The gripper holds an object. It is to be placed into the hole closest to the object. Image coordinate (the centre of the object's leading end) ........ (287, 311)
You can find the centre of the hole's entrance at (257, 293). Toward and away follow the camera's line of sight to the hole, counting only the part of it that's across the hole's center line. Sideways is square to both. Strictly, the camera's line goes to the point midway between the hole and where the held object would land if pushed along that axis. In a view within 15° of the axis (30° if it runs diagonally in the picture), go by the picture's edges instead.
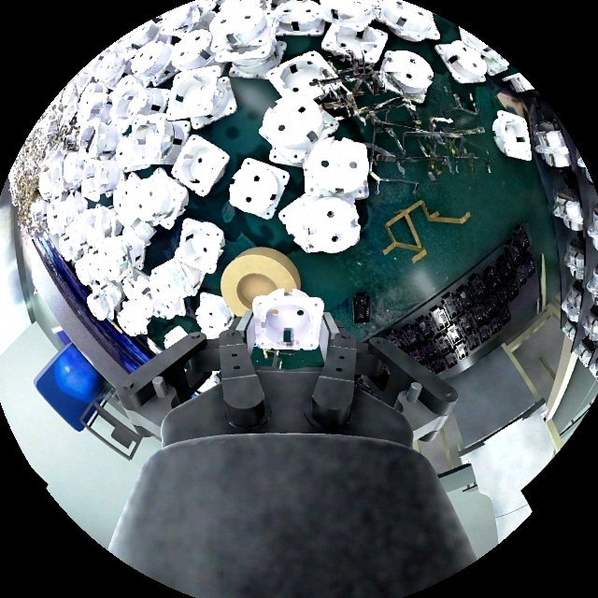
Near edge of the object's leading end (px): (298, 289)
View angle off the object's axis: 33°
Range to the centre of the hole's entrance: 20.8 cm
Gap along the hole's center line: 36 mm
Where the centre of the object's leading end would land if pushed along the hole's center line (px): (294, 289)
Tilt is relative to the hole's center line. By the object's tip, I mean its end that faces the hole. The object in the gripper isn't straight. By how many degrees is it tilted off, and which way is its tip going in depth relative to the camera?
4°, tip away from the camera
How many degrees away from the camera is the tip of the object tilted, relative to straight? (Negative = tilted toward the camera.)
4°
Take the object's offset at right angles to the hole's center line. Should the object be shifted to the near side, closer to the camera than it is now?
No
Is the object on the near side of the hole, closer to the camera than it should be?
Yes
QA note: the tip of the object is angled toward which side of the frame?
Left
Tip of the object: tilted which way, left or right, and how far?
8° to the left
